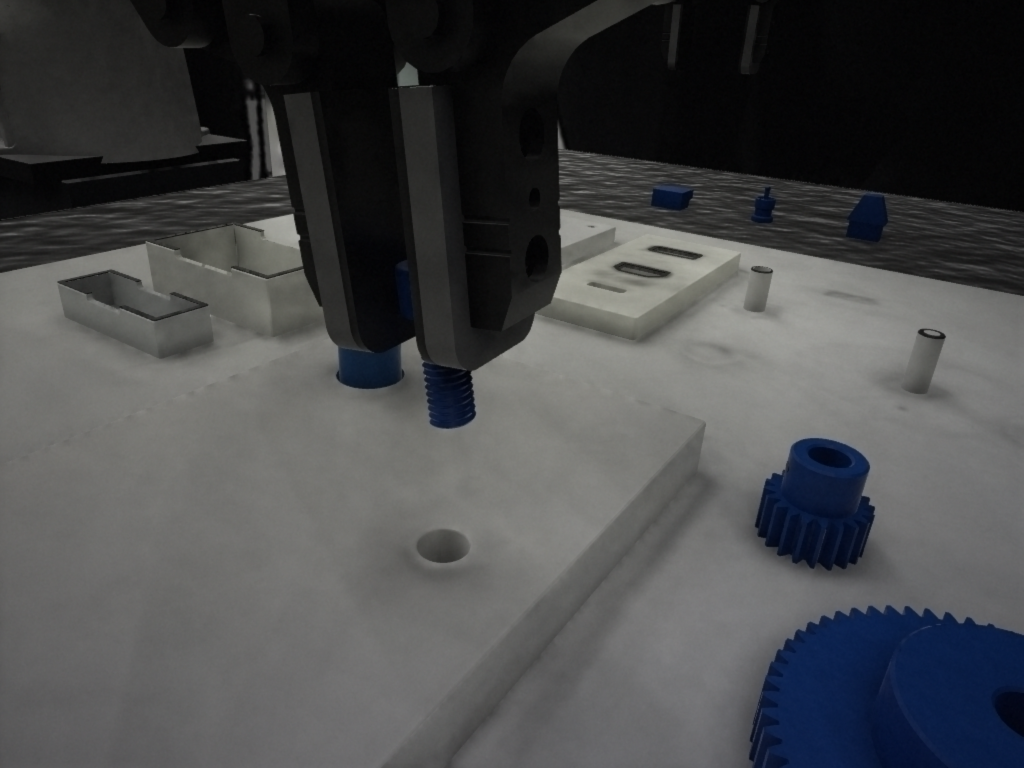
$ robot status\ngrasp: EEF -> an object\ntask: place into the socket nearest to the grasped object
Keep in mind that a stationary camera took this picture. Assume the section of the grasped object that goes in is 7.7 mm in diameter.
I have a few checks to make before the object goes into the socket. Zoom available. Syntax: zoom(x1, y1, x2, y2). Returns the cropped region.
zoom(320, 290, 620, 590)
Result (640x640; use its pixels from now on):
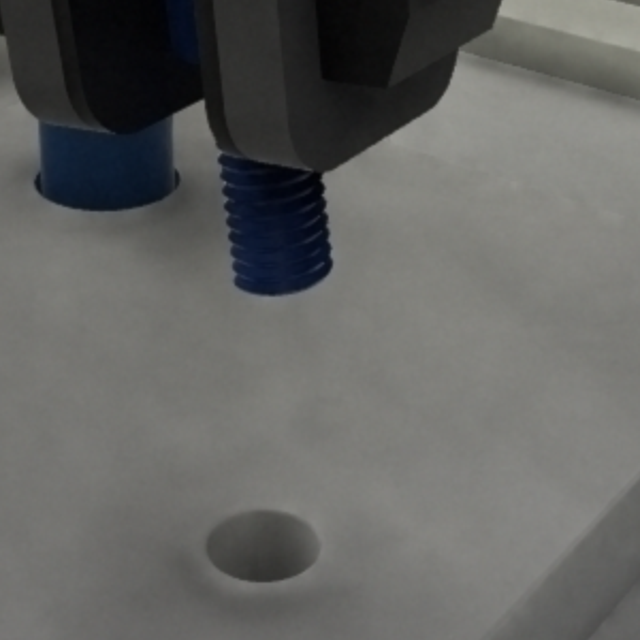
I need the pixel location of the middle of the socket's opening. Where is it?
[264, 542]
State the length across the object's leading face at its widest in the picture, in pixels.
101 px
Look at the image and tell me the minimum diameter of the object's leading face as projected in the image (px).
40 px
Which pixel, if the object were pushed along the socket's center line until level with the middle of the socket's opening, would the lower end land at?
[280, 505]
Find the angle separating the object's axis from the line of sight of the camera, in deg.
66 deg
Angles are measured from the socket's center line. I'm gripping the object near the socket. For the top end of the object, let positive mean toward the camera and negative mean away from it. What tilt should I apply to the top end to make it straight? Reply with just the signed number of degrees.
5
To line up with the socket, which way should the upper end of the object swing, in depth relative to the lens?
Toward the lens
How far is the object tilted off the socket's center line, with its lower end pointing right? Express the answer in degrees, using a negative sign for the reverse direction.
7
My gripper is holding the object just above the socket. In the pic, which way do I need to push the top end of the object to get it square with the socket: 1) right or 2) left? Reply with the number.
1
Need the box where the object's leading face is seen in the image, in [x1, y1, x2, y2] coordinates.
[234, 256, 333, 298]
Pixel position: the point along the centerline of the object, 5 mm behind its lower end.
[277, 217]
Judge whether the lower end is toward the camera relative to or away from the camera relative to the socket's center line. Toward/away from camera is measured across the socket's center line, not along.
Away
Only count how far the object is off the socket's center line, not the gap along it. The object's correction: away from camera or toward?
Toward the camera.
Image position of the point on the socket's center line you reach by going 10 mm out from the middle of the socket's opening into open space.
[265, 439]
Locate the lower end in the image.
[284, 276]
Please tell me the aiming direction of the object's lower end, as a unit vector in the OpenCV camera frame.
[0.08, 0.93, 0.37]
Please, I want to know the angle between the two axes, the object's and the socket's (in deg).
8 deg
